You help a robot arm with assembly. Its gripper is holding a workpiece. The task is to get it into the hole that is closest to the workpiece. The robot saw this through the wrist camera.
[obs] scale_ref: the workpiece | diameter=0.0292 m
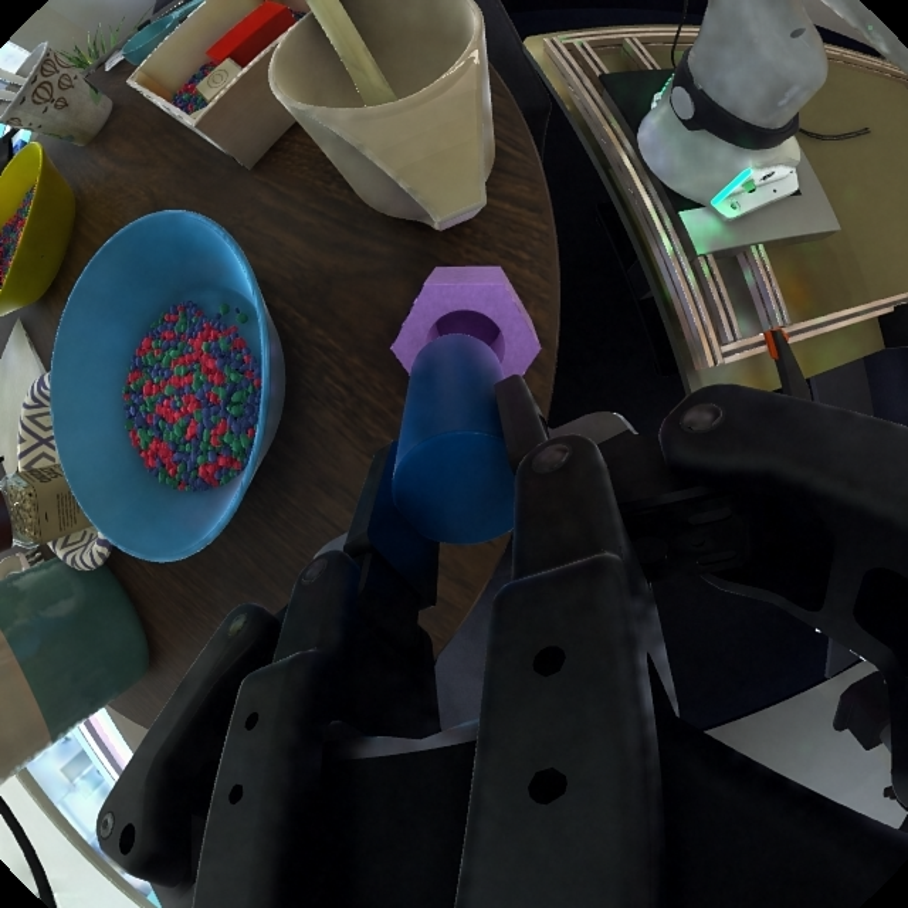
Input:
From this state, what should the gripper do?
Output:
Swing the workpiece's back end 5 degrees to the left, pivoting on its leading end. Move the workpiece 2 mm to the right and 1 mm toward the viewer. Then push it straight in.
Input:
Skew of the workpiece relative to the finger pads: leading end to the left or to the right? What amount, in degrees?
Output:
0 degrees
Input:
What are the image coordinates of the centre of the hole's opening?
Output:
[465, 348]
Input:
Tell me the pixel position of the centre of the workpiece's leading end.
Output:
[456, 376]
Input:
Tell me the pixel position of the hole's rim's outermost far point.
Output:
[459, 383]
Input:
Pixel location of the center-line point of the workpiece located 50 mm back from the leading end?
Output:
[462, 466]
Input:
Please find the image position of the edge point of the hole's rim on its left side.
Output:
[425, 342]
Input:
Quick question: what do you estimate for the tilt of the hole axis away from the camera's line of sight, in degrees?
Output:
20 degrees
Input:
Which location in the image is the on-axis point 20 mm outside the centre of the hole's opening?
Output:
[462, 368]
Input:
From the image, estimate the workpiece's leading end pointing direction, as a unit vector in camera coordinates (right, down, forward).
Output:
[-0.02, -0.55, 0.83]
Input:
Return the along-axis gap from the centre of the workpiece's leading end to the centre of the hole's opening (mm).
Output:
25 mm
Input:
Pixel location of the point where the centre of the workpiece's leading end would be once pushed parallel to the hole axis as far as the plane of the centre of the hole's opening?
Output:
[460, 349]
